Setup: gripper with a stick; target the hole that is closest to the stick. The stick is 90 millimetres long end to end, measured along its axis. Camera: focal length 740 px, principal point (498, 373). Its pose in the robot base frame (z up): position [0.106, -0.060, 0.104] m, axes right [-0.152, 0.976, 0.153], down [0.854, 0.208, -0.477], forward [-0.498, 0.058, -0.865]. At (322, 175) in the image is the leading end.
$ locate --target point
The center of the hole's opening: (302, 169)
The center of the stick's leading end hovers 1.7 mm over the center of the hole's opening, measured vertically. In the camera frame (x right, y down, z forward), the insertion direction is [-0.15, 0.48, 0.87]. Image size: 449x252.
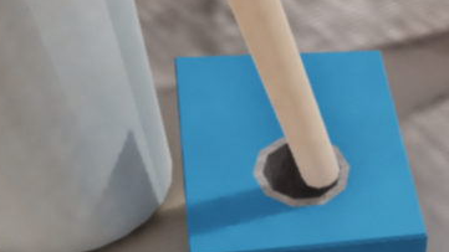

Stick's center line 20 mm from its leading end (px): (268, 38)
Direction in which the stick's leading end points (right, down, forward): [0.07, 0.50, 0.86]
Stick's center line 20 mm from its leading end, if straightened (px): (311, 42)
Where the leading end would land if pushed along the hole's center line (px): (322, 185)

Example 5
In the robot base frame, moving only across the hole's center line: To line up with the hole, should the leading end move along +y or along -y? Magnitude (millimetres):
-y, 3.2 mm

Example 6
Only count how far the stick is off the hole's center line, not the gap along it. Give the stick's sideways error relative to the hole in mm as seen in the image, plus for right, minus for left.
+2.5 mm

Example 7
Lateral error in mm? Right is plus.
2.5 mm

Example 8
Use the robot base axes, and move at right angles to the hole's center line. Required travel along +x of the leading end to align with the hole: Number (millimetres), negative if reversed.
-1.8

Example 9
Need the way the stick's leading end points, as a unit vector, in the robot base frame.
[-0.02, 0.23, -0.97]

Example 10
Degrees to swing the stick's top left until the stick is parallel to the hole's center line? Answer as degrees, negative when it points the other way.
-12.6

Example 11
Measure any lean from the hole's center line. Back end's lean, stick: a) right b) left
b

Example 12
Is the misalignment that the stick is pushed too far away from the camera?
No

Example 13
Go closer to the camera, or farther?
Farther.

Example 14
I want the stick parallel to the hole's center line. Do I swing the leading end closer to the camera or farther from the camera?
Farther

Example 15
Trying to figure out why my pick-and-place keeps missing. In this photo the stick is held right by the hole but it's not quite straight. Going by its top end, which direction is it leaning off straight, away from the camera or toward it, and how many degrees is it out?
Away from the camera, 3.6°

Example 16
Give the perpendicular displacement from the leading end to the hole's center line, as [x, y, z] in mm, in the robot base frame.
[-1.8, -3.2, 0.0]

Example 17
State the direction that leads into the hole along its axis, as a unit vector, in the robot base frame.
[0.00, 0.00, -1.00]
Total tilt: 13.1°
